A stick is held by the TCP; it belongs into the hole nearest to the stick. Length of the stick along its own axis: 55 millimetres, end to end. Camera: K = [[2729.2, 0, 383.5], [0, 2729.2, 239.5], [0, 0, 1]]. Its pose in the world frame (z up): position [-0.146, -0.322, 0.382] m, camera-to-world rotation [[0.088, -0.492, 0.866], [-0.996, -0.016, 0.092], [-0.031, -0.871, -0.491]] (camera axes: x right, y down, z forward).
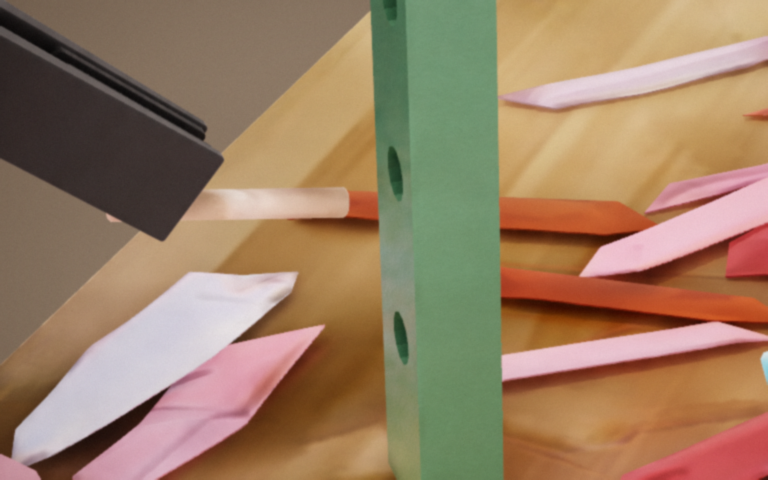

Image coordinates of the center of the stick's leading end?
[346, 202]
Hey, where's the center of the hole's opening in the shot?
[395, 173]
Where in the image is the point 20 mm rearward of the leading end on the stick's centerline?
[260, 203]
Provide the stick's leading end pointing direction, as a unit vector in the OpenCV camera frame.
[0.96, -0.02, 0.27]
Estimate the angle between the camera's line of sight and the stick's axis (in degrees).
75
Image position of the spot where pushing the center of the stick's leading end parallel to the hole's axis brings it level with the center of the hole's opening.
[395, 194]
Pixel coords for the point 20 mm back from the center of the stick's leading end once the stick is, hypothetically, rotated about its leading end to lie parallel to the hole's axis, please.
[260, 216]
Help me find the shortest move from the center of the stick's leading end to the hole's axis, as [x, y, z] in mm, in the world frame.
[-0.1, 0.0, 5.5]
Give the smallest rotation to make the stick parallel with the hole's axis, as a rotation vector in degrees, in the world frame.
[-8, -3, 1]
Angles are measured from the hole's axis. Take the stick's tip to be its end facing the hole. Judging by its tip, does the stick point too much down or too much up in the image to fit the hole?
down
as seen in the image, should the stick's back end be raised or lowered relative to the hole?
it should be lowered.
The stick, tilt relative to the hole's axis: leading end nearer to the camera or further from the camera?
Further
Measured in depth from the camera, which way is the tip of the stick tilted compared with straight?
Away from the camera
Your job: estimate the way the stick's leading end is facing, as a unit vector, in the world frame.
[0.33, -0.93, -0.14]
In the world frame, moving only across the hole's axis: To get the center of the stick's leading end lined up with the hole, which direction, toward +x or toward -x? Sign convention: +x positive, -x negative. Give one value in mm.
-0.1
